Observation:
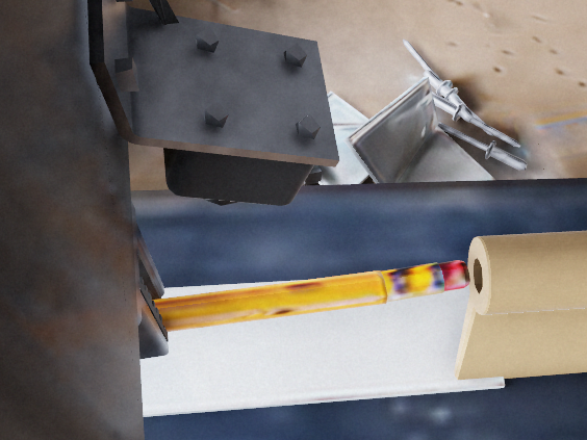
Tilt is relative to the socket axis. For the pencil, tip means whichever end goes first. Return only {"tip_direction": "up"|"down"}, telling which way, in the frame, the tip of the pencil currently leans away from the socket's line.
{"tip_direction": "up"}

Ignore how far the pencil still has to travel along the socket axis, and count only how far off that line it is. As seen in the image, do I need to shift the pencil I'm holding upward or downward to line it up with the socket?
downward

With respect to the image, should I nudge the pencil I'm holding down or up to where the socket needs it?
down

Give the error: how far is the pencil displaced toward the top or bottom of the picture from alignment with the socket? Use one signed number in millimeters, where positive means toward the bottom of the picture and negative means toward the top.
-0.8 mm
